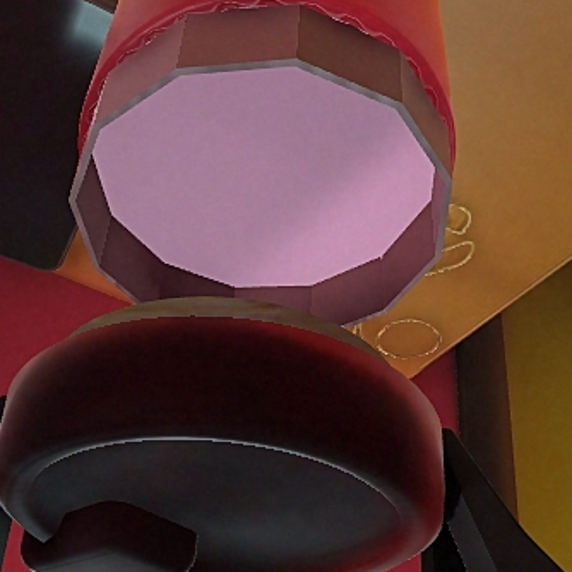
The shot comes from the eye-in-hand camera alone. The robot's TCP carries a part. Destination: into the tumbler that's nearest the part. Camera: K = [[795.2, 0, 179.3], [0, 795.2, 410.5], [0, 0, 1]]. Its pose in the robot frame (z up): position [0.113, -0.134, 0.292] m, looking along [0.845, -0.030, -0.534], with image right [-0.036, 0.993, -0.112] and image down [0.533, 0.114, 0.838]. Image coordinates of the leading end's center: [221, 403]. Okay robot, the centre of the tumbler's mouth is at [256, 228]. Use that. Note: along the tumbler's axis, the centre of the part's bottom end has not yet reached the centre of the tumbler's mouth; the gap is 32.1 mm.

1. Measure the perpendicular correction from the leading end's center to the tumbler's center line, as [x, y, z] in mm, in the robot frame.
[-18.1, 3.0, 0.0]
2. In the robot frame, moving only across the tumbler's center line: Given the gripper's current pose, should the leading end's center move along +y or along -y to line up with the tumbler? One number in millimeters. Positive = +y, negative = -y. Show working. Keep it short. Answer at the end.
Move right ≈ 3.7 mm, along [-0.04, 1.00, 0.00]
Move farther from the camera ≈ -18.0 mm, along [1.00, 0.04, 0.00]
y: 3.7 × 1.0 + -18.0 × 0.04 = 3.0 mm
Final answer: 3.0
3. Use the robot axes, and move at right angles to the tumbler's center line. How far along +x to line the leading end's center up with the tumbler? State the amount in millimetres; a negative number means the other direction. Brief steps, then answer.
Move right ≈ 3.7 mm, along [-0.04, 1.00, 0.00]
Move farther from the camera ≈ -18.0 mm, along [1.00, 0.04, 0.00]
x: 3.7 × -0.04 + -18.0 × 1.0 = -18.1 mm
Final answer: -18.1
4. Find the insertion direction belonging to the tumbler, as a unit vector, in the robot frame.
[0.00, 0.00, -1.00]
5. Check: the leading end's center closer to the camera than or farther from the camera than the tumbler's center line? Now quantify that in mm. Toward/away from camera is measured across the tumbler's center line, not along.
Farther, 18.0 mm
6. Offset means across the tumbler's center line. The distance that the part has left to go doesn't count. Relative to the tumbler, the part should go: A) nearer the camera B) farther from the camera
A
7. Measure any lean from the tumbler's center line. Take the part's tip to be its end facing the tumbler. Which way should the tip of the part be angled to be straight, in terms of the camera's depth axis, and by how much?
Away from the camera, 4°
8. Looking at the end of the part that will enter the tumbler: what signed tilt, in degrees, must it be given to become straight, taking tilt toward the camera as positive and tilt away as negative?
-4°
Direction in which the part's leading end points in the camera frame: [0.11, -0.88, 0.47]
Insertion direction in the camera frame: [0.11, -0.84, 0.53]
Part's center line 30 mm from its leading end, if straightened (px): [208, 538]
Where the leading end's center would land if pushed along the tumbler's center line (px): [233, 284]
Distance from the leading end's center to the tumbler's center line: 18.3 mm
